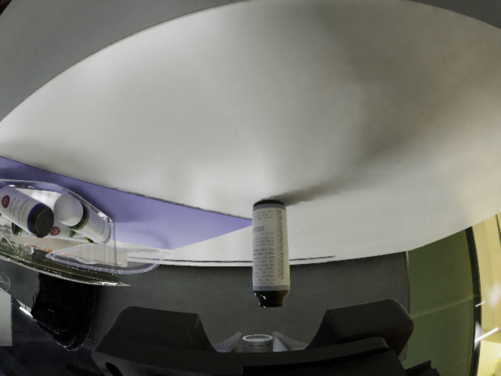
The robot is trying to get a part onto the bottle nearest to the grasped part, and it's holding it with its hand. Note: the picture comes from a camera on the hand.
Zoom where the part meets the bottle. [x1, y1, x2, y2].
[200, 276, 300, 376]
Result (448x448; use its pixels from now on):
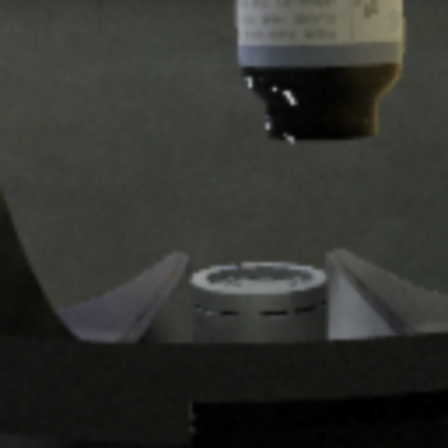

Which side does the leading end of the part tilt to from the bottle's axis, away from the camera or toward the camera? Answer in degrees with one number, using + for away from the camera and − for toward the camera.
0

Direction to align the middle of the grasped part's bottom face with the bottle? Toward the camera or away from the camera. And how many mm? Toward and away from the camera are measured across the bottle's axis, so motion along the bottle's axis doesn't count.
Unclear from this view: somewhere between 11.0 mm toward and 9.0 mm away. I'd look again from closer, or from another side.
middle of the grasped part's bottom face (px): [259, 277]
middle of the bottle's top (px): [322, 135]
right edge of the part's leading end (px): [329, 275]
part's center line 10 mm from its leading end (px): [259, 336]
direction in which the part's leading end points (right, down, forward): [-0.01, -0.92, 0.40]
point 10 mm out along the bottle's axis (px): [322, 200]
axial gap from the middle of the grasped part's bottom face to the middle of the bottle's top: 23.8 mm
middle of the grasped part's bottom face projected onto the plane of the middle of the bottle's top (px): [258, 130]
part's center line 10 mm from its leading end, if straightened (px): [259, 336]
